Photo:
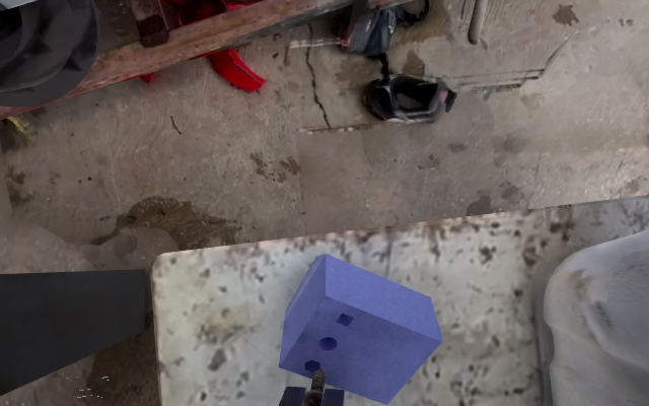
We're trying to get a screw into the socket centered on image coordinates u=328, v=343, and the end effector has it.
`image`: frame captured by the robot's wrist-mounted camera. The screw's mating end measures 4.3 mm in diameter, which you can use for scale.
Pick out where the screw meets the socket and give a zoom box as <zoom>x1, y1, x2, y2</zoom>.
<zoom>250, 286, 370, 406</zoom>
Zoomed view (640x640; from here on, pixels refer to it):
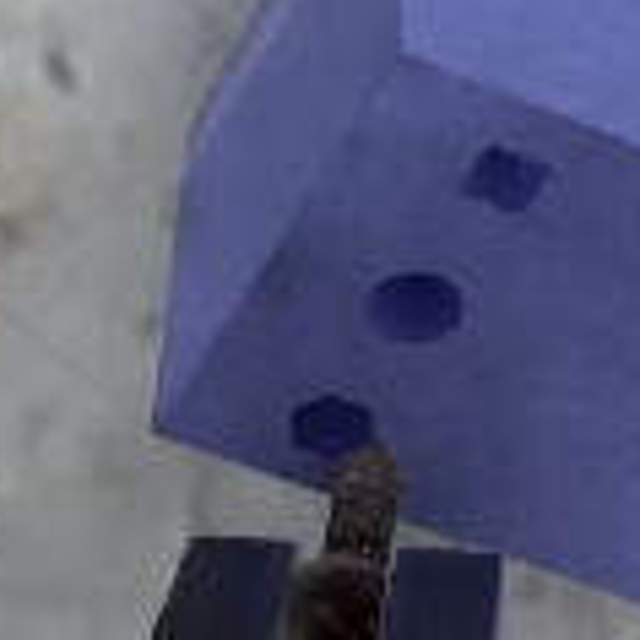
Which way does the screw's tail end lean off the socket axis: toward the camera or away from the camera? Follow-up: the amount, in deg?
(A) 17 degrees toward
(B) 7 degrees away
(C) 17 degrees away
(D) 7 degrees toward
D
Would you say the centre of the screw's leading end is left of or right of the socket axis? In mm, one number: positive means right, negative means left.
-3
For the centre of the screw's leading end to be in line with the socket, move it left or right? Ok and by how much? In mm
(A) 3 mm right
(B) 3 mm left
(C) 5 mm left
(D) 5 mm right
A
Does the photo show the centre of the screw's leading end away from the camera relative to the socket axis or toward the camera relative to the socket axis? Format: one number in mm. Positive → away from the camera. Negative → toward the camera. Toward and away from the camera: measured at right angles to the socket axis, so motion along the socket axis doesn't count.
+9
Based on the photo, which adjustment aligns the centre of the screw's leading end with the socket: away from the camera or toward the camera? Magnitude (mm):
Toward, 9 mm
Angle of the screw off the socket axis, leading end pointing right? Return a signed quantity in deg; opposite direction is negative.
+6
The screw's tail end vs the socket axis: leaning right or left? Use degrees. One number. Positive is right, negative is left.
-6
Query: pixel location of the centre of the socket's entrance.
(415, 308)
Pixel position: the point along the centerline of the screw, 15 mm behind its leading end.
(341, 624)
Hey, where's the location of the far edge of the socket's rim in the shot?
(414, 344)
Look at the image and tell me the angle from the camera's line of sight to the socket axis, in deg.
46 degrees
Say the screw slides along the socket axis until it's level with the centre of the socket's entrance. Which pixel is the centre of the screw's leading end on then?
(374, 407)
